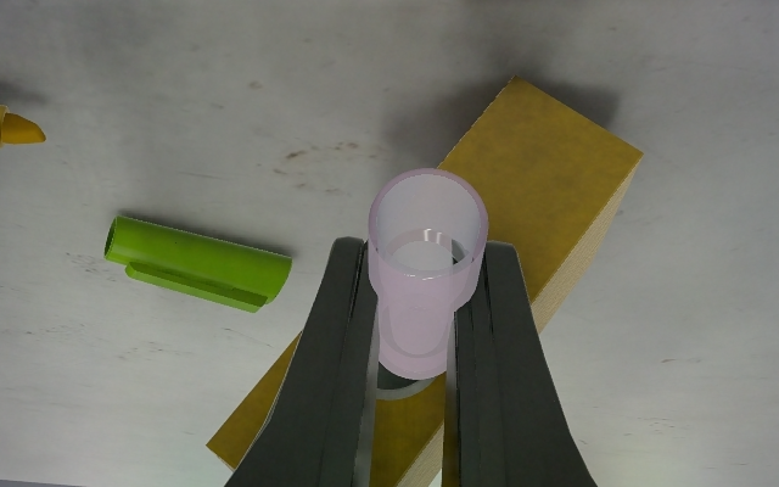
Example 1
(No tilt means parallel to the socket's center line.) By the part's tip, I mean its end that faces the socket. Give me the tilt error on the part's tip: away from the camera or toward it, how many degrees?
Away from the camera, 3°
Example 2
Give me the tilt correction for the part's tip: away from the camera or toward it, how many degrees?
Toward the camera, 3°
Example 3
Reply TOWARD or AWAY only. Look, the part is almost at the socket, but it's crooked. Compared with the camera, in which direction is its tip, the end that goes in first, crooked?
AWAY
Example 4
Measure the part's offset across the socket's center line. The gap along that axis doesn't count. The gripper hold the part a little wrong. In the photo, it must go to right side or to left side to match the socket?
Left side
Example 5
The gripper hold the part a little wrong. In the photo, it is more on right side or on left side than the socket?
Right side
